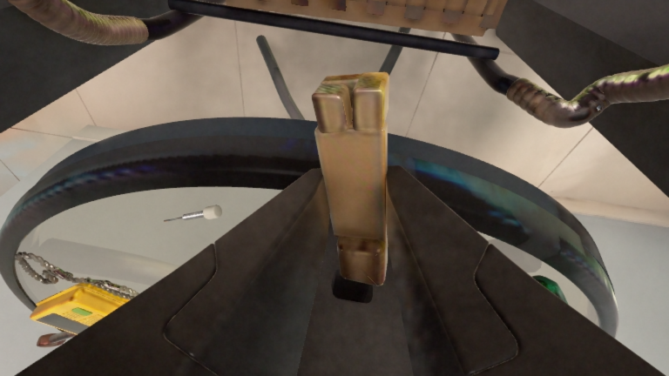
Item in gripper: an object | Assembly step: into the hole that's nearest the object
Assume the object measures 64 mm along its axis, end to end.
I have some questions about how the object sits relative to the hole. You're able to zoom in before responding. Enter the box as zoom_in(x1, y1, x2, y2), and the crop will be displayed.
zoom_in(220, 106, 490, 376)
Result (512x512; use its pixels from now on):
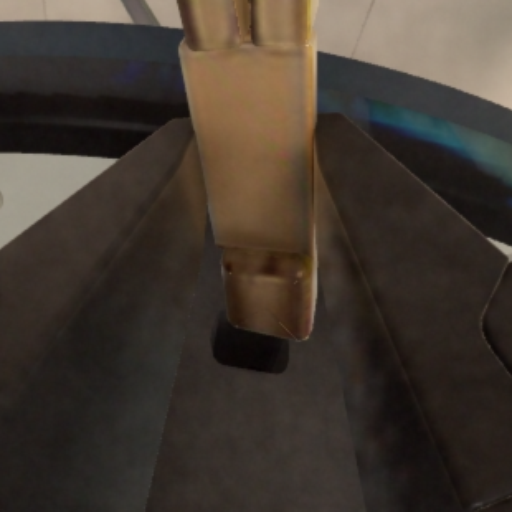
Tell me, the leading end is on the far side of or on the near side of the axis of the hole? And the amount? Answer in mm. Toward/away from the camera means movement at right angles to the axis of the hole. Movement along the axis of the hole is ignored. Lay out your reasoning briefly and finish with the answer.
Leading end at (273, 312), hole at (249, 339)
Gap along the axis ≈ 30.7 mm
Pushed straight in, it lands at (250, 383)
Its miss has a component of 41.5 px to the near side
Scale that way ≈ 4.22 px/mm
Offset = 41.5 / 4.22 = 9.8 mm
Answer: 9.8 mm to the near side
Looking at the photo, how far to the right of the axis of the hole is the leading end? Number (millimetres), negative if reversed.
2.9
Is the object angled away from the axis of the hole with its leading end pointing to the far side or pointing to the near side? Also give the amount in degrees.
1° to the near side
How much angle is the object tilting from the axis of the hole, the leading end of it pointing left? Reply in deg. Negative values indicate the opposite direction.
-13
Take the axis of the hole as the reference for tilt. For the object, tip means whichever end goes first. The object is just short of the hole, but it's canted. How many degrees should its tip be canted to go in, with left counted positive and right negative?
+13°
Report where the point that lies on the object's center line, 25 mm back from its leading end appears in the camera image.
(265, 215)
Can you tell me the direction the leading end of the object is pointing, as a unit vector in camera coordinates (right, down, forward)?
[0.12, 0.76, 0.63]
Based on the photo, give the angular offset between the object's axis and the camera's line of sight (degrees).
34
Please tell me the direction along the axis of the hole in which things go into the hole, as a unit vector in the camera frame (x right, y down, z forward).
[-0.09, 0.71, 0.70]
